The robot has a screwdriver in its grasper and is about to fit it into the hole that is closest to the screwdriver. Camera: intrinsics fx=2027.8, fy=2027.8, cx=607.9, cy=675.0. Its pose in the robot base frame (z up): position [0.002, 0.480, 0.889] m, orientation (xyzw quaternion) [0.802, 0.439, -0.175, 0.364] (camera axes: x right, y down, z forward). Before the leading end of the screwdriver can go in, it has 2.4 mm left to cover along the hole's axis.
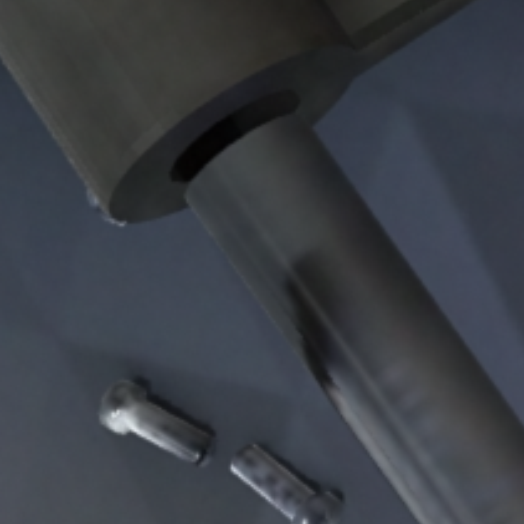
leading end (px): (244, 157)
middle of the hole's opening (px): (235, 136)
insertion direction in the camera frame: [-0.55, -0.83, -0.04]
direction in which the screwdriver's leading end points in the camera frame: [-0.58, -0.81, -0.05]
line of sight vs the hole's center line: 74.4°
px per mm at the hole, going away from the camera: 5.5
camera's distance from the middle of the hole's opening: 11.0 cm
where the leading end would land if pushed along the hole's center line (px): (217, 116)
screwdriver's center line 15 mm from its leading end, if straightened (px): (413, 412)

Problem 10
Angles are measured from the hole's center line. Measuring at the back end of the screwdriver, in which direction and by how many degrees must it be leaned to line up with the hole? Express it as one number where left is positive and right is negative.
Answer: +2.0°

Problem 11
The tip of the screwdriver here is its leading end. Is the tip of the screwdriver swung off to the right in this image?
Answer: No.

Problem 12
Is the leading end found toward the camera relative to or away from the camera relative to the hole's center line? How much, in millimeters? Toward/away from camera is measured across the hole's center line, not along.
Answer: toward, 4.7 mm

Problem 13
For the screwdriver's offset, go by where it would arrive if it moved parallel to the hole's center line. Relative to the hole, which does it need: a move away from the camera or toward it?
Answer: away

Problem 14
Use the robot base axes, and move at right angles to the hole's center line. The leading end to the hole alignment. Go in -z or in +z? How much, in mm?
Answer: -z, 3.3 mm

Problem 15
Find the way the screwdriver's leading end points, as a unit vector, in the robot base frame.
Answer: [-1.00, -0.02, 0.03]

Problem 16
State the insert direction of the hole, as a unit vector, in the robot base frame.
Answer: [-1.00, 0.00, 0.00]

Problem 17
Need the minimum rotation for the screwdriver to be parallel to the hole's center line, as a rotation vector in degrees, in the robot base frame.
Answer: [0, -2, -1]
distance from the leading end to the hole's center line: 4.7 mm
